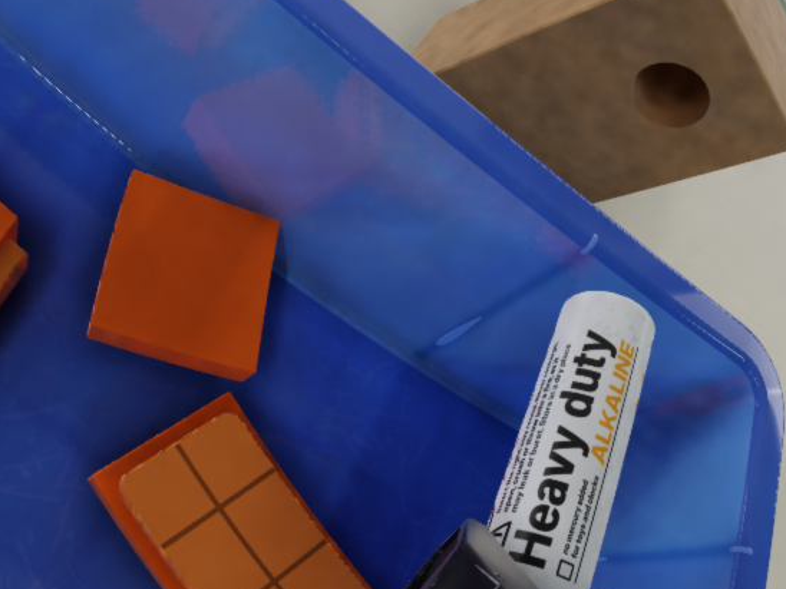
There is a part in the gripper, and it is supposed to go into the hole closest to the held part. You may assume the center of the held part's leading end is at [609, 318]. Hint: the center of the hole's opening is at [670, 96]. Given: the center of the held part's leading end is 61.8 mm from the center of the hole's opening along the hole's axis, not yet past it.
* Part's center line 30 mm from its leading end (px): [554, 502]
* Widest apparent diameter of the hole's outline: 80 px
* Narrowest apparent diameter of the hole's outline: 64 px
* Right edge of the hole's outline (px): [708, 107]
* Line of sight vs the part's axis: 55°
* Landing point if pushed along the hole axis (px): [677, 79]
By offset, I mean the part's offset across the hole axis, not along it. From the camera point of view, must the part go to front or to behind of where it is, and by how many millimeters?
To behind, 4.7 mm
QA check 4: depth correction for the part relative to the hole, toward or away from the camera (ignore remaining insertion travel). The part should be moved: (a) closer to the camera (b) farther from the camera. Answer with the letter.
b
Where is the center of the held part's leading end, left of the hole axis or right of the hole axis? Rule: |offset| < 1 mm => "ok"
ok
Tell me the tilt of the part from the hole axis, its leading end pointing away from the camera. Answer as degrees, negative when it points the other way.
0
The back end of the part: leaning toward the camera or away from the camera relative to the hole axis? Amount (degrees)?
0°
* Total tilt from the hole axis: 0°
